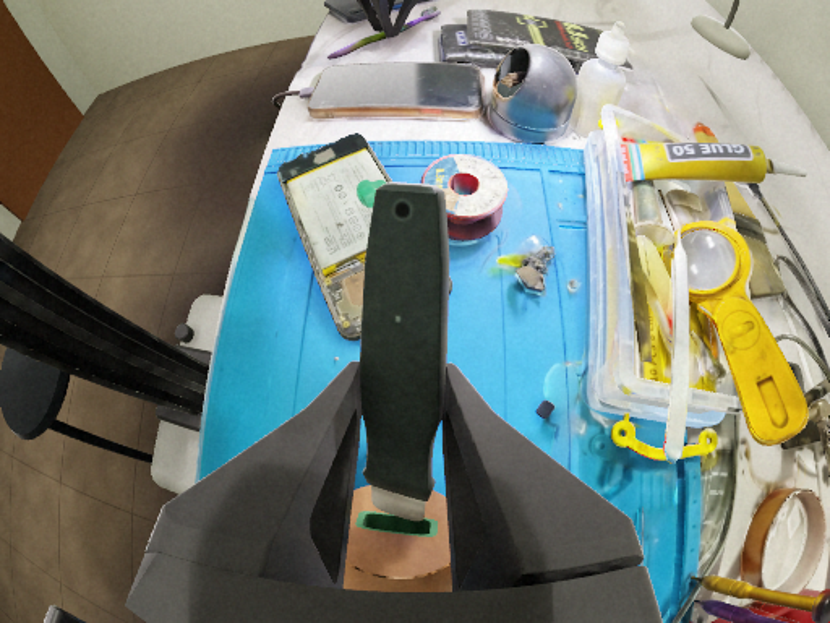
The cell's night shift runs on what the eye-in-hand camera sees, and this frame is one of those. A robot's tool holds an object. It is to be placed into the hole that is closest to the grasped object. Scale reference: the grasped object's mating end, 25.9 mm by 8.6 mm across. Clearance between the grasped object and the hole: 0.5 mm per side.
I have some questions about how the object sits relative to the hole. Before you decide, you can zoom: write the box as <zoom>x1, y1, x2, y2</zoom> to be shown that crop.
<zoom>150, 253, 520, 623</zoom>
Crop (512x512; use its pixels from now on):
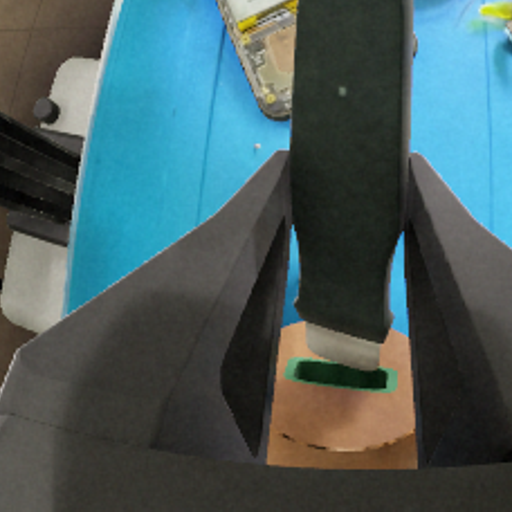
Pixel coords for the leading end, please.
(341, 363)
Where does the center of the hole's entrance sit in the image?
(341, 375)
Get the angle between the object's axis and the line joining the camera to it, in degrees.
37°
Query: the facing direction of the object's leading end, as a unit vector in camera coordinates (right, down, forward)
[-0.05, 0.92, 0.38]
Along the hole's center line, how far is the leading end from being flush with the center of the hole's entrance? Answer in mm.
5.1 mm
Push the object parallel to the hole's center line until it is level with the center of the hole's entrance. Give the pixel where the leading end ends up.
(340, 376)
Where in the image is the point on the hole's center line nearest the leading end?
(341, 362)
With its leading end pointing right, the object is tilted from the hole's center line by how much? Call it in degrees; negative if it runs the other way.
0
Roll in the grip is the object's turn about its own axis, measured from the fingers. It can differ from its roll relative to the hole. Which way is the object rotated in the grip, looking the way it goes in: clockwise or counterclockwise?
clockwise
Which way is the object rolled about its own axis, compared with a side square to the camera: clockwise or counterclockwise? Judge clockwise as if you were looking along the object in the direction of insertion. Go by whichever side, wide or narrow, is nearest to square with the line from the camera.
Clockwise
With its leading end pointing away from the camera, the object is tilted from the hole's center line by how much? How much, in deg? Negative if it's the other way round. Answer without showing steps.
11
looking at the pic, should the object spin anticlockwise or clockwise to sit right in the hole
anticlockwise
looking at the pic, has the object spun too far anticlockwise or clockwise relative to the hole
clockwise
